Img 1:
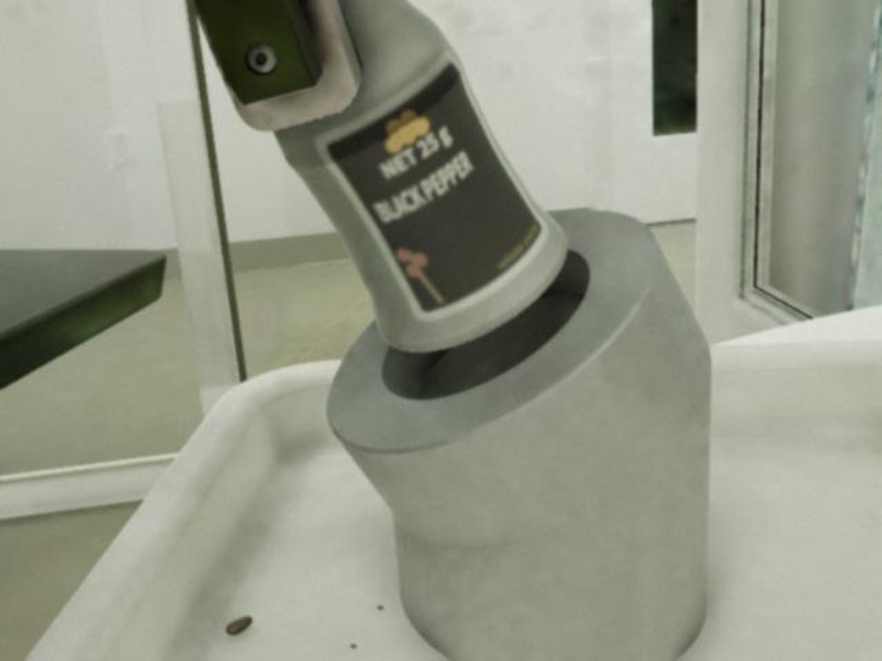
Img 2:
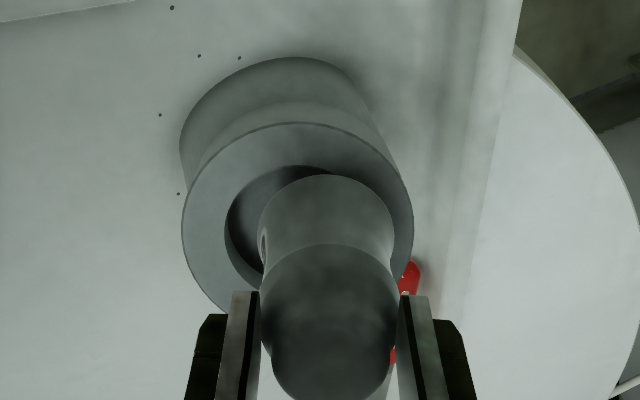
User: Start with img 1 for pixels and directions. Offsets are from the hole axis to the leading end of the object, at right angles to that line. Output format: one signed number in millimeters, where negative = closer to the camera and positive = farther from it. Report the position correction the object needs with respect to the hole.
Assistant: -9
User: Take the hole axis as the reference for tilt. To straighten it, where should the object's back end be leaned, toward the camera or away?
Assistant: It should be leaned away from the camera.
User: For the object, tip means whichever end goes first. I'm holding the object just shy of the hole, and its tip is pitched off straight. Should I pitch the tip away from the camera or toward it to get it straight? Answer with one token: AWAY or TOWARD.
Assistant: TOWARD
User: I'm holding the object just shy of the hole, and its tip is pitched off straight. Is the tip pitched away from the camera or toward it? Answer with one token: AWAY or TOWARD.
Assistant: AWAY
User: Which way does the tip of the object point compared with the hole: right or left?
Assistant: Left
